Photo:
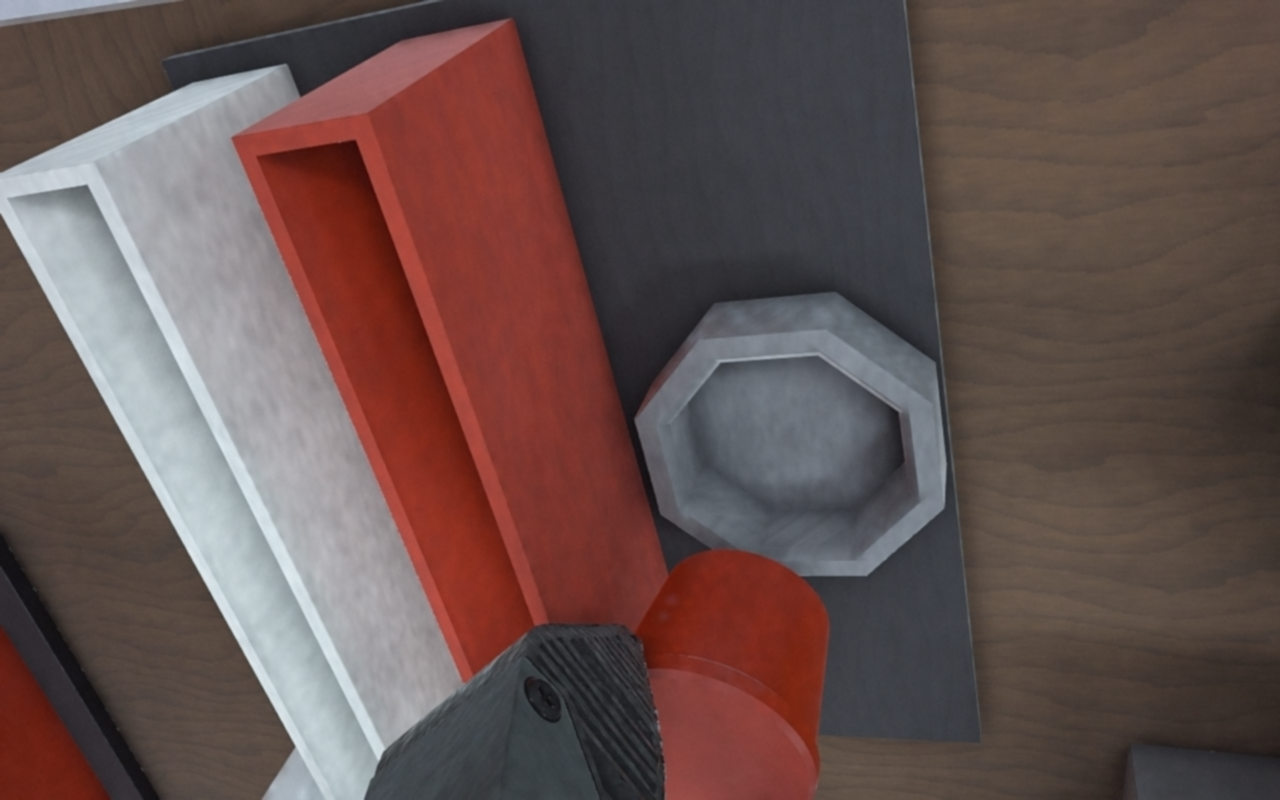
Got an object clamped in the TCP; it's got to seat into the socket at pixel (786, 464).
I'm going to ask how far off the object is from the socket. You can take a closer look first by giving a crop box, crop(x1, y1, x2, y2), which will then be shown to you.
crop(420, 160, 1060, 800)
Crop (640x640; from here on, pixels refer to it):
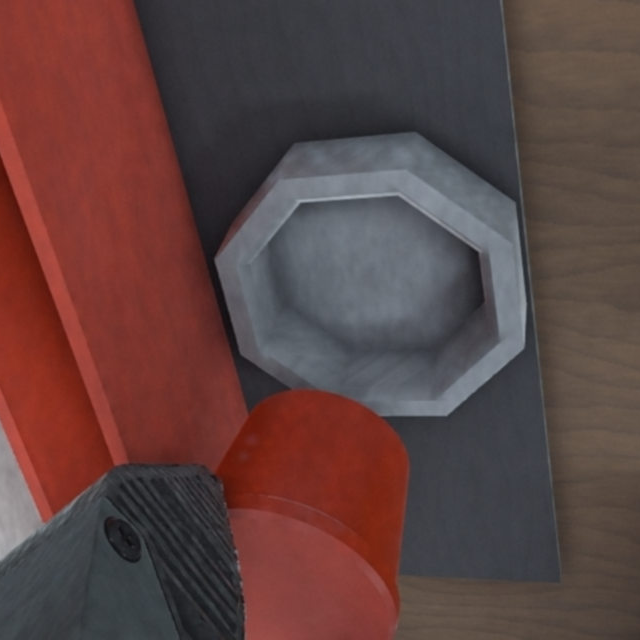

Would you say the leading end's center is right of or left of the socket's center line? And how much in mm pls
left, 0.4 mm

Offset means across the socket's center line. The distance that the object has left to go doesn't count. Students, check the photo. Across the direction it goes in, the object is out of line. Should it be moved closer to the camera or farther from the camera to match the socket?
Closer

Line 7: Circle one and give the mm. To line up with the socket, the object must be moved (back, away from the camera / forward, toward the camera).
Forward, toward the camera, 27.9 mm

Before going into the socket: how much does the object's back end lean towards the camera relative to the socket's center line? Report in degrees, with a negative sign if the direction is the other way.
-3.2

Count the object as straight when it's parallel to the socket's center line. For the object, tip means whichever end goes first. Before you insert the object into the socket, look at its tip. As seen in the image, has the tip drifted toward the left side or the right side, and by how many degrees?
The right side, 3.1 degrees

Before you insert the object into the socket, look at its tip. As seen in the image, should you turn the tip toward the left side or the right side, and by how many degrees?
The left side, 3.1 degrees
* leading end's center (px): [325, 452]
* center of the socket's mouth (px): [366, 304]
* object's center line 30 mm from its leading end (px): [281, 579]
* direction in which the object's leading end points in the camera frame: [0.32, -0.56, 0.77]
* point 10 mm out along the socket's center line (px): [357, 337]
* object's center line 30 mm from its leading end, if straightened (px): [292, 576]
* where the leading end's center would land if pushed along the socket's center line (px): [335, 413]
